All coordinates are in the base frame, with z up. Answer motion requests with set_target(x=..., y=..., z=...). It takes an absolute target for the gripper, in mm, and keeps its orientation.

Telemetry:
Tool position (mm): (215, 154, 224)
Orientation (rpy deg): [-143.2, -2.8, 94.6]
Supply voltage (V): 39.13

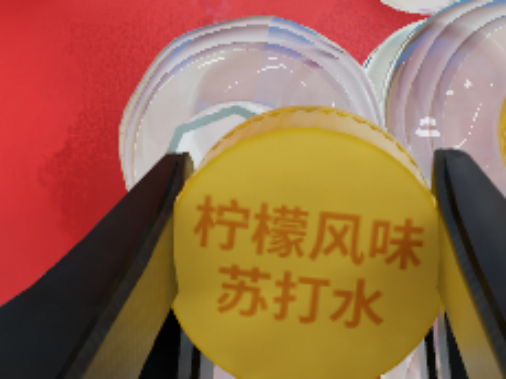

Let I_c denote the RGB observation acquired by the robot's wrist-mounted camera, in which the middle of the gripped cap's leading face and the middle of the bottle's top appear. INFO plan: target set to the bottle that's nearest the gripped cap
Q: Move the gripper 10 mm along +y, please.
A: set_target(x=215, y=164, z=224)
